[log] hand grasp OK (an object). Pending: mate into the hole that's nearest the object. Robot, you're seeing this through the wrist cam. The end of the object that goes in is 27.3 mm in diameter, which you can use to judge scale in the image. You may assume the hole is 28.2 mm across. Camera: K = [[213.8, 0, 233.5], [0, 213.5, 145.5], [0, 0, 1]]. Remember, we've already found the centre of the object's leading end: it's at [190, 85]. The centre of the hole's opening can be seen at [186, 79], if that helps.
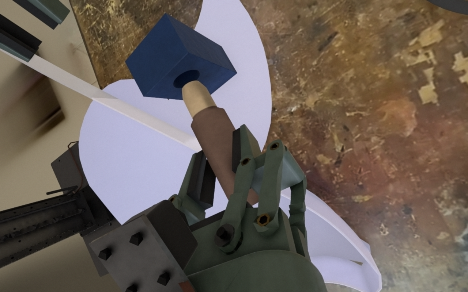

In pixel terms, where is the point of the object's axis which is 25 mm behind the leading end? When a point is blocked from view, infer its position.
[202, 108]
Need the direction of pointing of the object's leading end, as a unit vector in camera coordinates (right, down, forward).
[-0.47, -0.87, 0.12]
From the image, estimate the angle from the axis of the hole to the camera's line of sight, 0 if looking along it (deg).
63
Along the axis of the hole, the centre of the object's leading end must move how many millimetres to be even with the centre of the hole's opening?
12 mm
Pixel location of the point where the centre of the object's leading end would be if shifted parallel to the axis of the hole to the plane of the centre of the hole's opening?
[184, 75]
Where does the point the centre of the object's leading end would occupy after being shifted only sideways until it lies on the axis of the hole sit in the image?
[192, 89]
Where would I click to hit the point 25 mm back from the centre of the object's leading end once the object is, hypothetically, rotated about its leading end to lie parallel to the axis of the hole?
[203, 108]
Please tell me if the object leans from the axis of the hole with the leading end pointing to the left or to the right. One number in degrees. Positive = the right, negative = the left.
1
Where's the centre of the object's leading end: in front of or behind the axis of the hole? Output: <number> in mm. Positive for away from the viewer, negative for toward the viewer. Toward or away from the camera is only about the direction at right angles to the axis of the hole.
-9
